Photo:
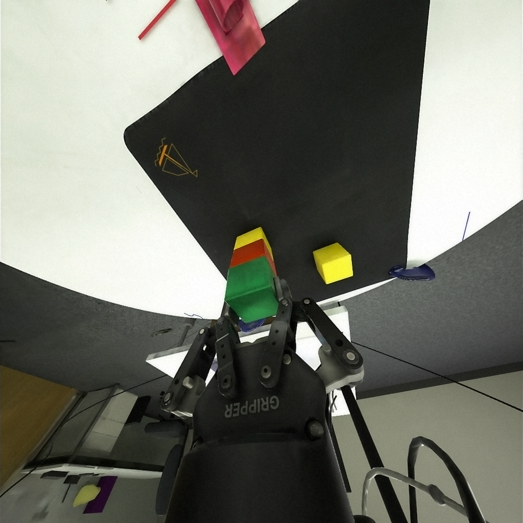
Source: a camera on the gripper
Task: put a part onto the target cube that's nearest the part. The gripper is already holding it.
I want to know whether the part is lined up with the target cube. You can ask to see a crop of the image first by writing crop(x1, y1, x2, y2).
crop(200, 220, 310, 330)
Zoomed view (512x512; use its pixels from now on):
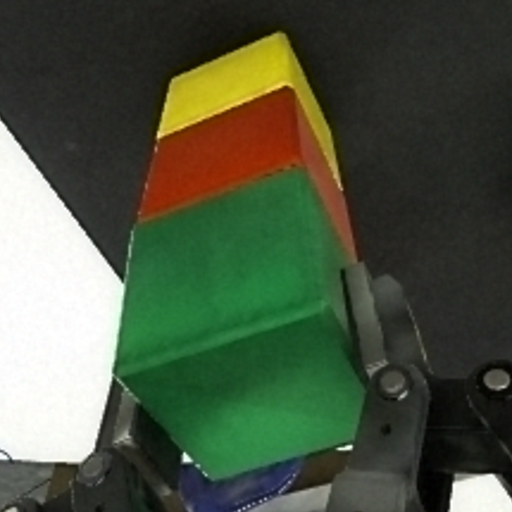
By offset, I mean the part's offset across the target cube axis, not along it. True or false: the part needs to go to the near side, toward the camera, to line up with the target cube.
False
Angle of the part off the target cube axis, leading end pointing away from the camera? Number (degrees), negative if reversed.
-6
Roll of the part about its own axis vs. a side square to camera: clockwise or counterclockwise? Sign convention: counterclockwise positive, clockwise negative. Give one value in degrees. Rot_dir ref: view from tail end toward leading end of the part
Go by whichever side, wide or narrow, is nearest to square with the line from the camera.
21
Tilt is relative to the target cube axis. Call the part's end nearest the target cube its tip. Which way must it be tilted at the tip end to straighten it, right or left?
right
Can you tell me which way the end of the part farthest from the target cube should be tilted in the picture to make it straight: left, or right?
Left
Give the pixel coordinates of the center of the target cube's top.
(252, 256)
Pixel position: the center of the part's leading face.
(252, 254)
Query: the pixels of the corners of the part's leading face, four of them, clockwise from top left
(130, 222), (303, 159), (361, 283), (210, 332)
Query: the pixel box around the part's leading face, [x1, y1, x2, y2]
[130, 159, 361, 332]
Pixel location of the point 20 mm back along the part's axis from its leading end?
(254, 307)
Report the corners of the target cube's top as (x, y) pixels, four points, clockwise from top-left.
(135, 221), (298, 158), (361, 287), (213, 339)
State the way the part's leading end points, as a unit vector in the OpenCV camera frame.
[-0.07, -0.61, 0.79]
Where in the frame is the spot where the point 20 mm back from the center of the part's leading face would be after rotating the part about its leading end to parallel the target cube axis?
(252, 302)
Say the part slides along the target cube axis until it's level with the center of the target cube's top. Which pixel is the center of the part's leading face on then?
(252, 247)
